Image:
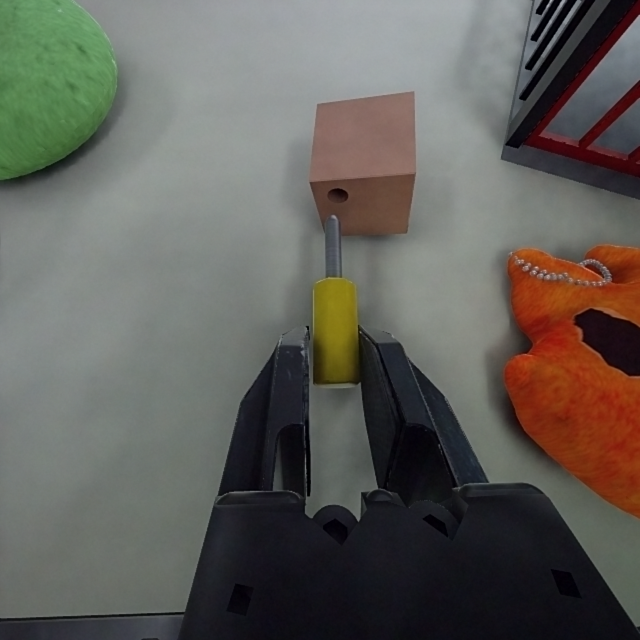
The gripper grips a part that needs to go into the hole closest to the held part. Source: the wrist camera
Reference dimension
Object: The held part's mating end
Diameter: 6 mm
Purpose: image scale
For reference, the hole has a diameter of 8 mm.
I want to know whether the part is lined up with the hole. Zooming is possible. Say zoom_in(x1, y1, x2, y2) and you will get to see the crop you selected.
zoom_in(270, 160, 400, 290)
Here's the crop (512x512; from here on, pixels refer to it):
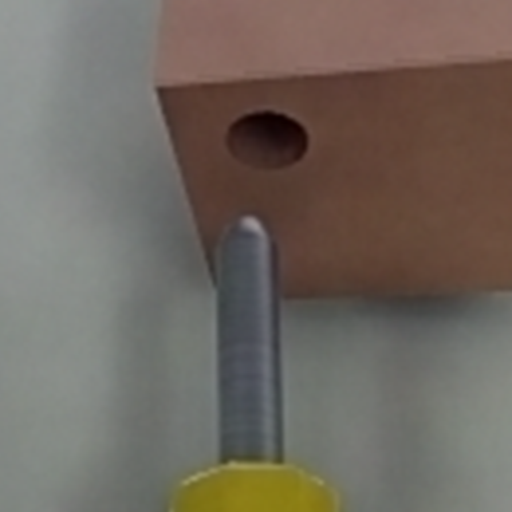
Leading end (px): (246, 227)
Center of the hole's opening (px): (267, 141)
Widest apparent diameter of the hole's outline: 84 px
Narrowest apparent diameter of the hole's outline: 58 px
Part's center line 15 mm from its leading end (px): (249, 365)
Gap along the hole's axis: 7 mm
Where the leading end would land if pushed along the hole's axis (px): (251, 162)

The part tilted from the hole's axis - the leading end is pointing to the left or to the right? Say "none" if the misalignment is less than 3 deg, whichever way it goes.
Left

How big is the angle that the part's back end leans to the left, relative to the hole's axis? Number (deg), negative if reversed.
-5

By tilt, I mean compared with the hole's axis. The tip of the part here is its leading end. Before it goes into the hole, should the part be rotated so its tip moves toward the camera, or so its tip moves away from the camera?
It should be rotated so its tip moves toward the camera.

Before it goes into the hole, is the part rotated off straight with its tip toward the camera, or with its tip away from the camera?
It's rotated with its tip away from the camera.

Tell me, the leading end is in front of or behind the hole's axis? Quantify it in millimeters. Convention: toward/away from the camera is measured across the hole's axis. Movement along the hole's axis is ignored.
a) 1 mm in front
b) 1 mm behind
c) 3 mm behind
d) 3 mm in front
c

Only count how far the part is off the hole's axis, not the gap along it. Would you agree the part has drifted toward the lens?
No
